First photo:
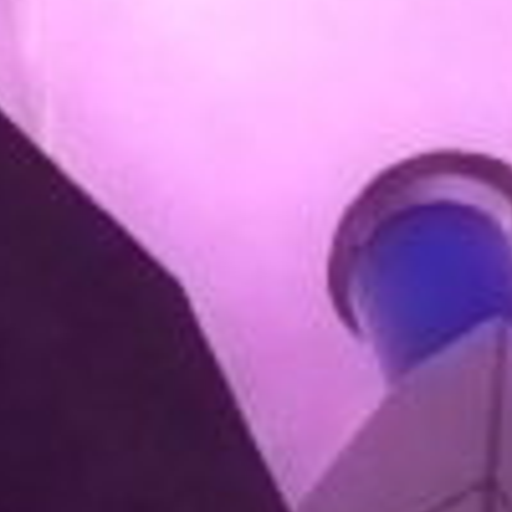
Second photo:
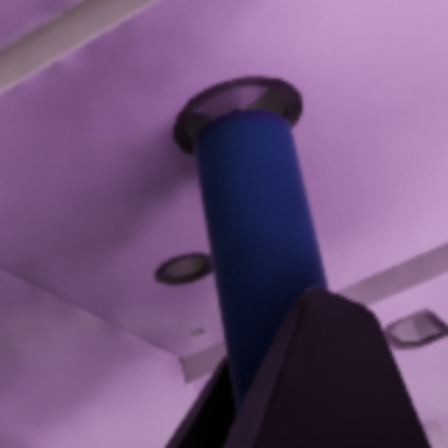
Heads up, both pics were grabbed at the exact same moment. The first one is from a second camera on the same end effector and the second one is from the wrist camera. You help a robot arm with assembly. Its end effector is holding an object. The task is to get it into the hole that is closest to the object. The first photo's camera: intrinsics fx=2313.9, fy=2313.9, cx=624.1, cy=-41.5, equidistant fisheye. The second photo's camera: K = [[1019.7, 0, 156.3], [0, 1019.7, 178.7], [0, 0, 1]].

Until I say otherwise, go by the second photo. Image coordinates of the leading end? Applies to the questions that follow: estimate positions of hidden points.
(242, 137)
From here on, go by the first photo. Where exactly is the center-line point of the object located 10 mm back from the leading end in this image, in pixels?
(457, 327)
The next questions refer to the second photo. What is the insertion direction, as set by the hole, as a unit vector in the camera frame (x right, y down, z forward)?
[-0.20, -0.82, 0.54]
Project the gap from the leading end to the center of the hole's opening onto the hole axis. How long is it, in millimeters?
5 mm
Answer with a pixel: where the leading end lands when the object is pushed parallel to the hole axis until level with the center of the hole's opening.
(234, 113)
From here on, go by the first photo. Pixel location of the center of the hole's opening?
(443, 262)
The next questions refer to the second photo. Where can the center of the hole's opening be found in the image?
(237, 119)
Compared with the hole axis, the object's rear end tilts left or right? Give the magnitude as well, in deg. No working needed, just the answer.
4.9° left
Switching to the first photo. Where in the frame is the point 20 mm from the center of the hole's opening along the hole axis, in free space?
(494, 340)
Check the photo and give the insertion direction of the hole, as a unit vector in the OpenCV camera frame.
[-0.29, -0.21, 0.93]
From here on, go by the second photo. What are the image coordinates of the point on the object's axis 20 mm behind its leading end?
(263, 245)
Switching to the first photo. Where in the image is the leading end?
(435, 279)
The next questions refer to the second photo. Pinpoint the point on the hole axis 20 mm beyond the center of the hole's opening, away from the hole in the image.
(269, 222)
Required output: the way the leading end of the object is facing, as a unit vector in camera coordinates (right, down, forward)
[-0.11, -0.83, 0.54]
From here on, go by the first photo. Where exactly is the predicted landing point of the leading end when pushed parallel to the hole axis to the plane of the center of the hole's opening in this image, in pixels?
(423, 262)
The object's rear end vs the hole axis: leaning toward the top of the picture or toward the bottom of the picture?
down
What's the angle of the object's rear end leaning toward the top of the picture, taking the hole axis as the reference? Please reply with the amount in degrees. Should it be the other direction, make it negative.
-4.7
